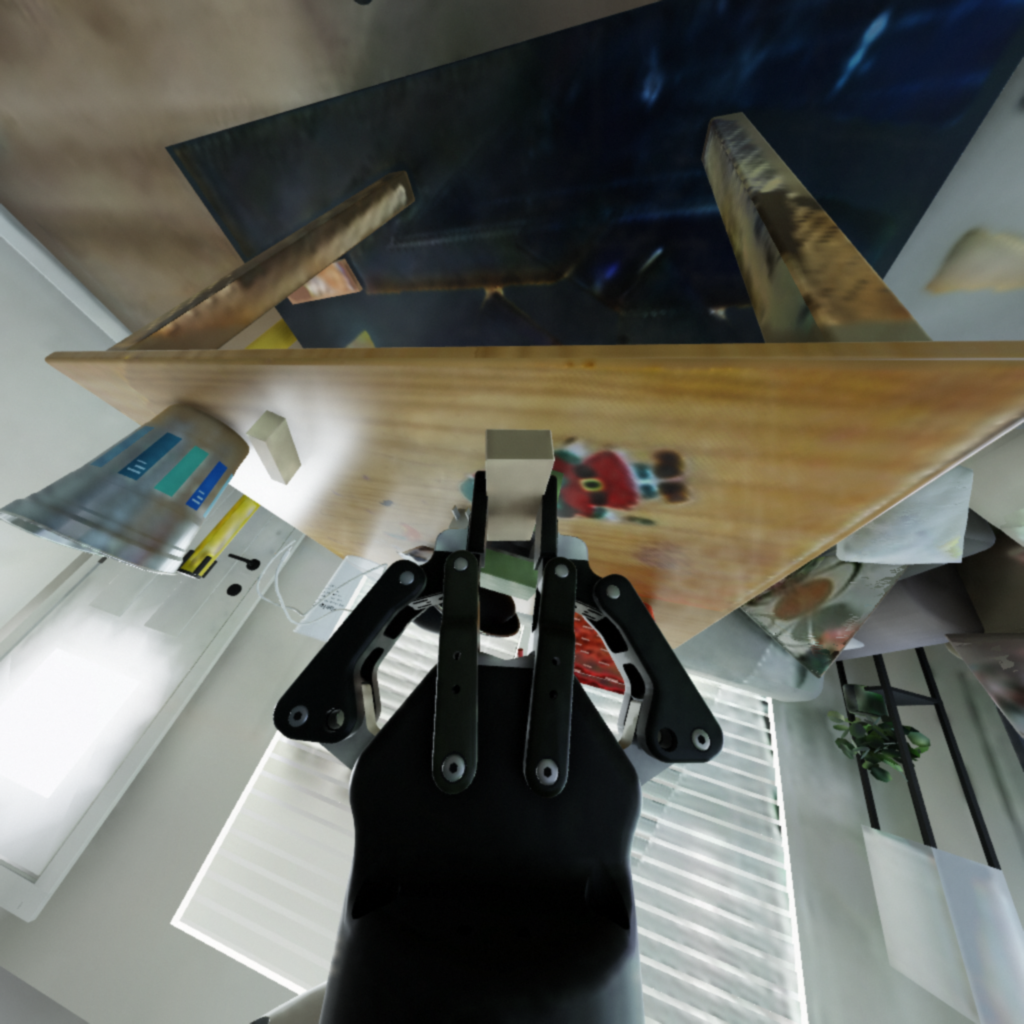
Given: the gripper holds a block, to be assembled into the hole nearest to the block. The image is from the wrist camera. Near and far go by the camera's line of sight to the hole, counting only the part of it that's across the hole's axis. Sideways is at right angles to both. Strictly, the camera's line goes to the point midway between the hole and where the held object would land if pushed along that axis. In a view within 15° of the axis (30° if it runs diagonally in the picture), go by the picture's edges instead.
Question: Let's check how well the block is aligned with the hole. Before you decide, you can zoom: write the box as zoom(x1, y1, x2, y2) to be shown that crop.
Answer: zoom(400, 390, 570, 560)
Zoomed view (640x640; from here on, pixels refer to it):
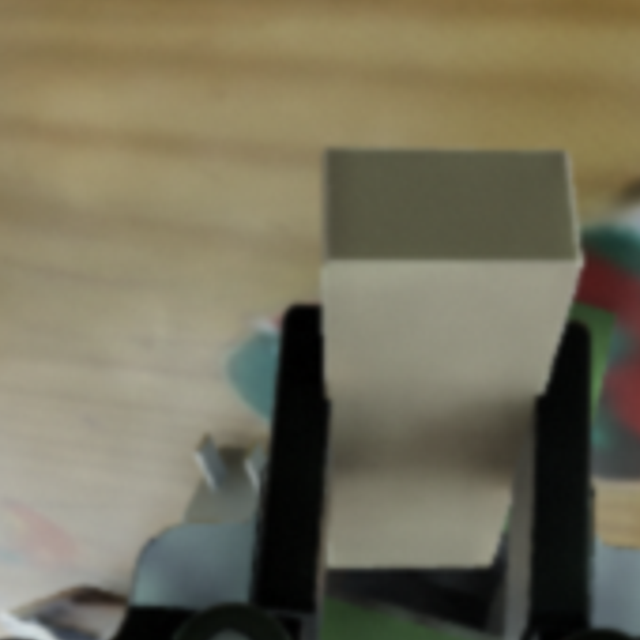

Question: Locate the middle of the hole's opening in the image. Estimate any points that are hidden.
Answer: (435, 568)

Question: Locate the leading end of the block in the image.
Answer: (408, 524)

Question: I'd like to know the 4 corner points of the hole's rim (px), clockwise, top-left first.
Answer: (369, 500), (524, 548), (503, 638), (341, 589)

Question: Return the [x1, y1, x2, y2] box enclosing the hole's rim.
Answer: [341, 500, 524, 638]

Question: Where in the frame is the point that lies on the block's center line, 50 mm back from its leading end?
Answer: (431, 346)

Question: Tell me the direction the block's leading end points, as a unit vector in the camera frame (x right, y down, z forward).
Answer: [-0.06, 0.45, 0.89]

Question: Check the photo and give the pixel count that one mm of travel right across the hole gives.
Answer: 6.5

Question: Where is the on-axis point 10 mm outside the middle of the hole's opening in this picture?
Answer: (447, 543)

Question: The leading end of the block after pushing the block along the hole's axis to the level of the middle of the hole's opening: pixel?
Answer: (399, 549)

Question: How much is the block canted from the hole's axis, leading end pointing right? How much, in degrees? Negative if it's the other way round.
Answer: 5.5

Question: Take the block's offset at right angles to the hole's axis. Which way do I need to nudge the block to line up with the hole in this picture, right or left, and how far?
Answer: Right, 6.3 mm

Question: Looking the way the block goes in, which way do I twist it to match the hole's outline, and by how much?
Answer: Clockwise, 16.6°

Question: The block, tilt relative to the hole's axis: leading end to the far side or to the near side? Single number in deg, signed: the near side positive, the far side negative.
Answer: -2.5

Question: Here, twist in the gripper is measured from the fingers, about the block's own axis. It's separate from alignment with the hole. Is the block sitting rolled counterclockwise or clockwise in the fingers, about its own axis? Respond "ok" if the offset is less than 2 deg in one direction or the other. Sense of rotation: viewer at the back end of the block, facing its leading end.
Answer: Counterclockwise
